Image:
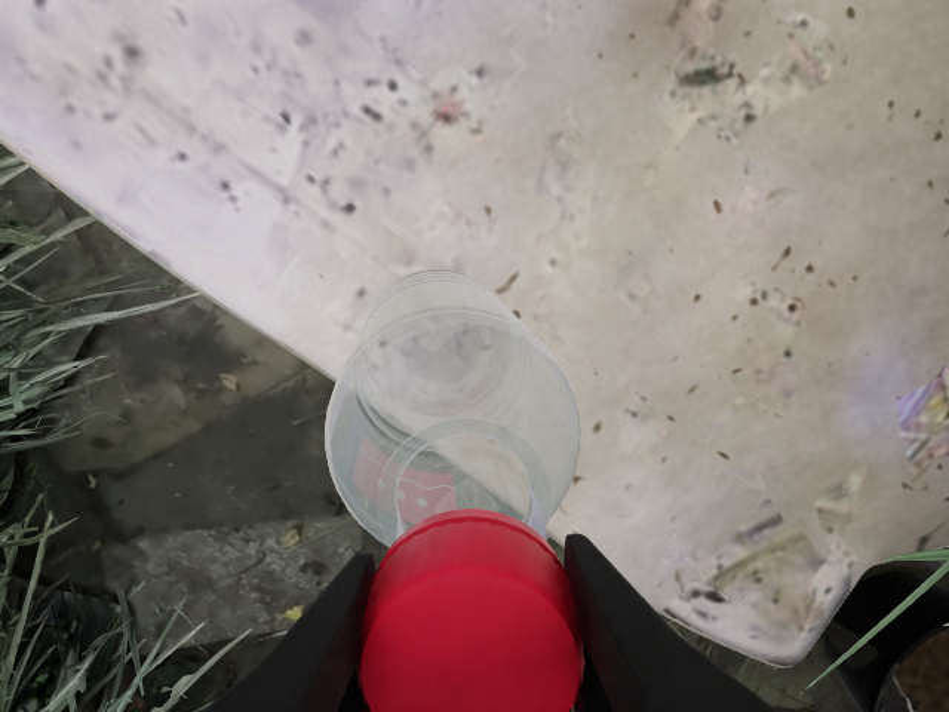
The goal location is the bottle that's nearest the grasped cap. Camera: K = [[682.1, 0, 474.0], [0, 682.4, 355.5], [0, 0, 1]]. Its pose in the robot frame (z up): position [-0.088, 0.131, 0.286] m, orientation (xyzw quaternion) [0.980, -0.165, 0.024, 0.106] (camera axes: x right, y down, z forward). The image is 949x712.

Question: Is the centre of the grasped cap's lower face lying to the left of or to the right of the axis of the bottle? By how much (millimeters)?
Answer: 1.6 mm left

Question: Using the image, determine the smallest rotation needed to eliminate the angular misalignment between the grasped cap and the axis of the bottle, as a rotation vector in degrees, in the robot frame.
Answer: [2, 4, 0]

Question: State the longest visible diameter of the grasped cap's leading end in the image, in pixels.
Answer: 199

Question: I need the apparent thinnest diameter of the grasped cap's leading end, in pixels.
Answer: 180

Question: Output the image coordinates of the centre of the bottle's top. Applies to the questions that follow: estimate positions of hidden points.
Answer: x=471, y=542

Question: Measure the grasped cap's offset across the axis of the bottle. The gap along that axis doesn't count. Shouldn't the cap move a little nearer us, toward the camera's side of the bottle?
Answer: Yes

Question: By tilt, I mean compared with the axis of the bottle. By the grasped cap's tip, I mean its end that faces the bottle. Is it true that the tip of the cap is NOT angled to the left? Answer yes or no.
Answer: yes

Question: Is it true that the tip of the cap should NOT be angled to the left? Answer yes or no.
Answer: no

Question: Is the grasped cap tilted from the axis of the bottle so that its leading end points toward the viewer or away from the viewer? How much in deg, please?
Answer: 1 degree away

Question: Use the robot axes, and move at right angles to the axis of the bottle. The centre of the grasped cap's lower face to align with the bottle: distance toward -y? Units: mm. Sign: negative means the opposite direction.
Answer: -7.0

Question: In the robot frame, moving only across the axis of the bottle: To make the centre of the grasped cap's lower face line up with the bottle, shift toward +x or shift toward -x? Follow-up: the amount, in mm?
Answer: 3.0 mm +x

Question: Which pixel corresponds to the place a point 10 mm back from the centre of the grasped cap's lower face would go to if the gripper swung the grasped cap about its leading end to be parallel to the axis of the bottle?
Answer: x=476, y=639

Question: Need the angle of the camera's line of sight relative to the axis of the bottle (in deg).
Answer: 27

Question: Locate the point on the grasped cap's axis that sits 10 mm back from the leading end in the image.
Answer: x=470, y=638

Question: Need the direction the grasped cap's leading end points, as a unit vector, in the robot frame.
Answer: [0.07, -0.03, -1.00]

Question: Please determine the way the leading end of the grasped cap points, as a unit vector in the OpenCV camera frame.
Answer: [0.00, -0.19, 0.98]

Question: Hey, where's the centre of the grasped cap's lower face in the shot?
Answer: x=470, y=601

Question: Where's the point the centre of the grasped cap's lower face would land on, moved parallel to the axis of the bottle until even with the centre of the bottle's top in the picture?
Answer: x=468, y=584
